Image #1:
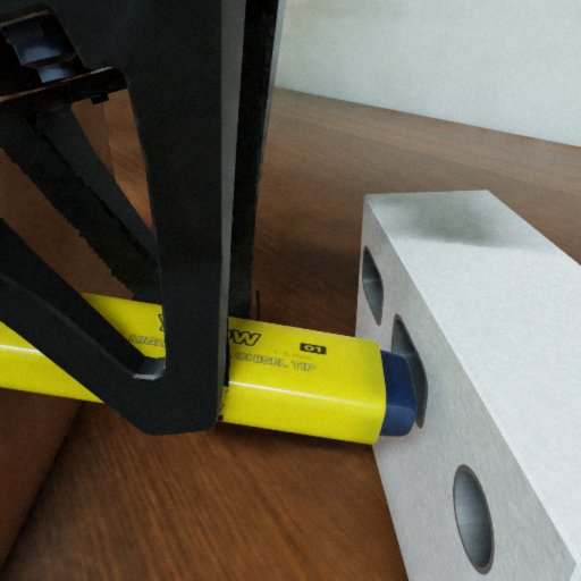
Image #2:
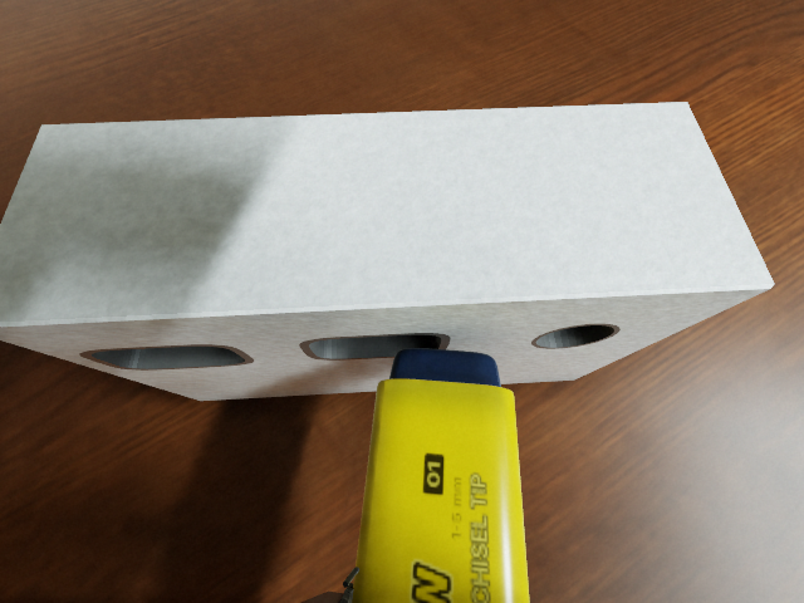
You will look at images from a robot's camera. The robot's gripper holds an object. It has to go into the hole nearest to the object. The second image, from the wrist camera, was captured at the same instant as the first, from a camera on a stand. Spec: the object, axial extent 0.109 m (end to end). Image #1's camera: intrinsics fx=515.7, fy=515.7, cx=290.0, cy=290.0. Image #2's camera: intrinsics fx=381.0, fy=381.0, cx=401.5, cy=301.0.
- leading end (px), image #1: (409, 395)
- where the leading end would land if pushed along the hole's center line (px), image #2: (442, 339)
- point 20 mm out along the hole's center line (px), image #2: (379, 455)
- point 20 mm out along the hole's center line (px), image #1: (322, 371)
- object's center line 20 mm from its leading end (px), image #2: (441, 470)
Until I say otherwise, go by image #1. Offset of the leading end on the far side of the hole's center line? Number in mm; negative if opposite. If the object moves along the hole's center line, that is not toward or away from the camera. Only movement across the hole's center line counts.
-12
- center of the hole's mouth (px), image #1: (407, 367)
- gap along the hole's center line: 3 mm
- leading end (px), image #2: (444, 357)
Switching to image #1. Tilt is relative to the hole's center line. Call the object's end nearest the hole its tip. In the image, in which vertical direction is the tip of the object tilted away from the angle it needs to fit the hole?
Down
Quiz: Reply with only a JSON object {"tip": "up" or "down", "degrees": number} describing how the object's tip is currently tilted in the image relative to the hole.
{"tip": "down", "degrees": 12}
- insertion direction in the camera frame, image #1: [1.00, -0.04, 0.05]
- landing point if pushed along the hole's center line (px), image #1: (425, 394)
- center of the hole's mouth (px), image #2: (376, 347)
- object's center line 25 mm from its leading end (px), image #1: (290, 376)
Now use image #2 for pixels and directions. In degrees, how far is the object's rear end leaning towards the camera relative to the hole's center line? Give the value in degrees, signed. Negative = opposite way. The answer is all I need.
+9
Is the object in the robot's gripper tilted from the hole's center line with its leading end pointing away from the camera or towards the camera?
away
